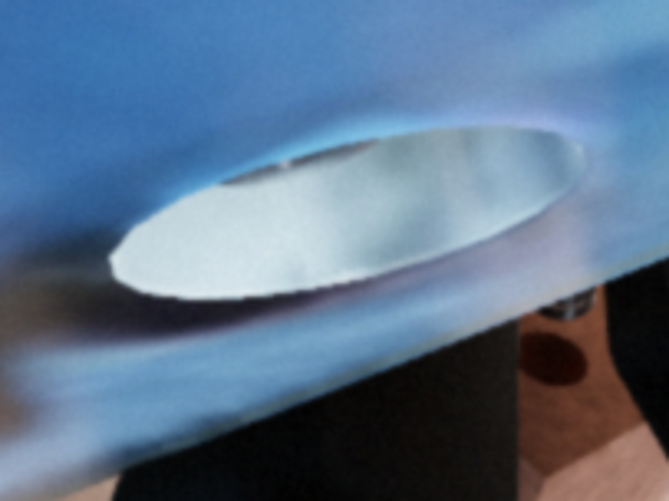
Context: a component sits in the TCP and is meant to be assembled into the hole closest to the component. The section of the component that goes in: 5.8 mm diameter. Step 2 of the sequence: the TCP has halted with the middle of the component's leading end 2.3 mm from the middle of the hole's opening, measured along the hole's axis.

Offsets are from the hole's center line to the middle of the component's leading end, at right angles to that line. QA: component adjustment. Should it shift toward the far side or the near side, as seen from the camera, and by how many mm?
Near side, 4.2 mm
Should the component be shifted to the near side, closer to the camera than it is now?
Yes
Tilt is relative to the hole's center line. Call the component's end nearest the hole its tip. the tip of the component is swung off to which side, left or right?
right
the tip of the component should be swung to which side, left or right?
left
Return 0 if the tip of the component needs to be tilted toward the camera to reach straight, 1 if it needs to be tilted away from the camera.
0
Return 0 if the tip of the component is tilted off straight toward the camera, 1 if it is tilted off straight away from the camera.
1
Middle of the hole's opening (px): (550, 358)
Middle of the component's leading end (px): (560, 304)
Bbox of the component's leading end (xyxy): [526, 281, 594, 327]
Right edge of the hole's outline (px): (588, 372)
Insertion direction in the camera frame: [-0.28, 0.86, 0.42]
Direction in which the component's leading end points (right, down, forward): [-0.08, 0.87, 0.49]
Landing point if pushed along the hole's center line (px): (553, 325)
